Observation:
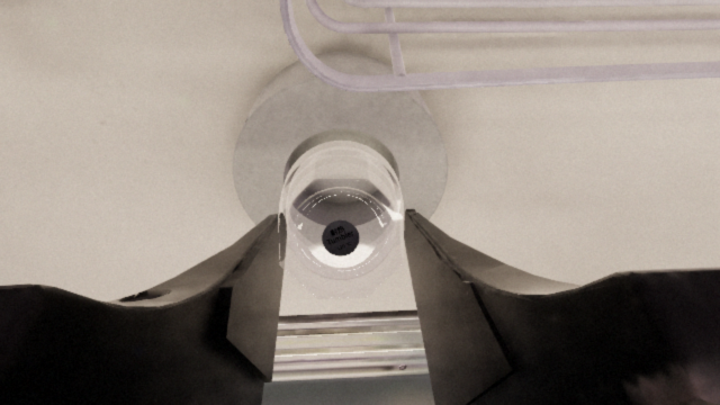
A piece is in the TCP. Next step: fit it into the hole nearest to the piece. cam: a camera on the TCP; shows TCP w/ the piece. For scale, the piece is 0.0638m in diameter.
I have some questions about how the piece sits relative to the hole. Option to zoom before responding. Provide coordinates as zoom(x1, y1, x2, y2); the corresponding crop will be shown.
zoom(180, 20, 560, 400)
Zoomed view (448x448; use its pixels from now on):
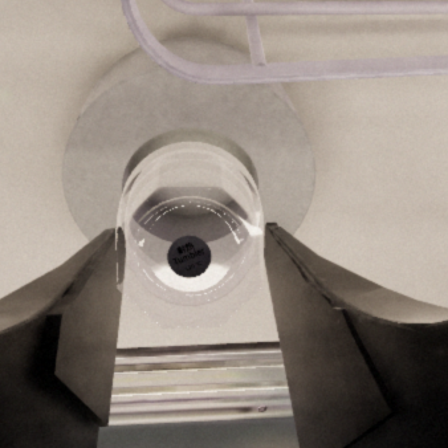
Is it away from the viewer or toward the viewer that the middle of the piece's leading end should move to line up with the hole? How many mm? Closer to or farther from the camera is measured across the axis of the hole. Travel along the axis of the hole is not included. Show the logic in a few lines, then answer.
Leading end at (190, 212), hole at (190, 191)
Gap along the axis ≈ 13.3 mm
Pushed straight in, it lands at (190, 196)
Its miss has a component of 5.2 px away from the viewer
Scale that way ≈ 1.76 px/mm
Offset = 5.2 / 1.76 = 3.0 mm
So: toward, 3.0 mm
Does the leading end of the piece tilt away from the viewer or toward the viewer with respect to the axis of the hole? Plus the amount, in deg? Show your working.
Leading end at (190, 212)
50 mm back along its center line: (190, 240)
If it were straight, that would be at (192, 290)
The difference has a component of 42.0 px toward the viewer
At about 2.11 px/mm, that's 42.0 / 2.11 = 19.9 mm
Its rear end leans asin(19.9 / 50) = 23° that way, so its leading end points away from the viewer
So: away, 23°
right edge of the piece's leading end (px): (260, 211)
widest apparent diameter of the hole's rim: 136 px
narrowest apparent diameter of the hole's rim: 116 px
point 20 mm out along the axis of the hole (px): (191, 215)
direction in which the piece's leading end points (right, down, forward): [-0.04, -0.20, 0.98]
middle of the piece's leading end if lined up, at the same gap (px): (191, 207)
